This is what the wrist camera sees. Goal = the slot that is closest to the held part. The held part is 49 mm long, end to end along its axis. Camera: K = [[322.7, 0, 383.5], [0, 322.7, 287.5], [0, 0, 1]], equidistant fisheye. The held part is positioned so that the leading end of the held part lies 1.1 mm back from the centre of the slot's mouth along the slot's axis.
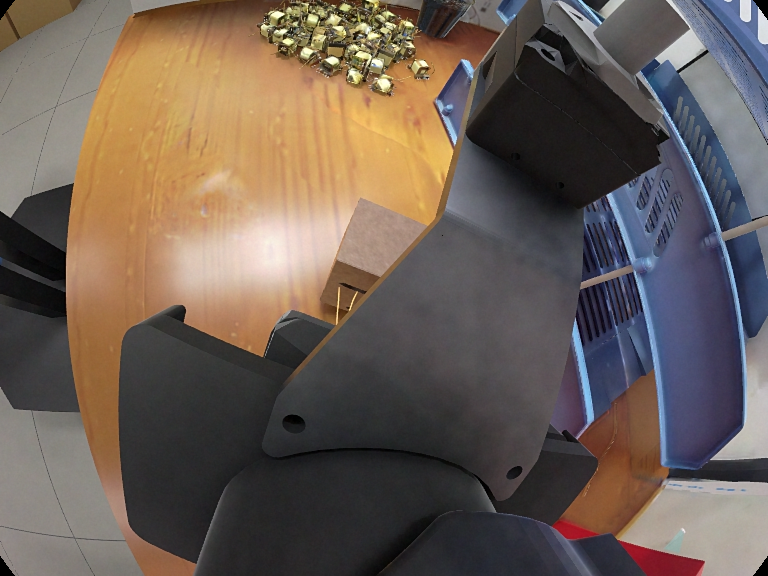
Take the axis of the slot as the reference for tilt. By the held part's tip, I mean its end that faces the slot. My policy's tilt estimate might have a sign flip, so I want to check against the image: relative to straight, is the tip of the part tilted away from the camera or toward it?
The tip is tilted away from the camera.
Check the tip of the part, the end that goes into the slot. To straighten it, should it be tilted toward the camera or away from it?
Toward the camera
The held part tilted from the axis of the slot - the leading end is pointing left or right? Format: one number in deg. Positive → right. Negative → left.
-1
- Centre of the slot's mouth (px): (359, 290)
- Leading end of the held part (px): (359, 291)
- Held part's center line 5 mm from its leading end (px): (357, 299)
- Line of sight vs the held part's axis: 55 degrees
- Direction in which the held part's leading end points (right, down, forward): [0.17, -0.78, 0.60]
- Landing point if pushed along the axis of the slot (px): (359, 290)
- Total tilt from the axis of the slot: 6 degrees
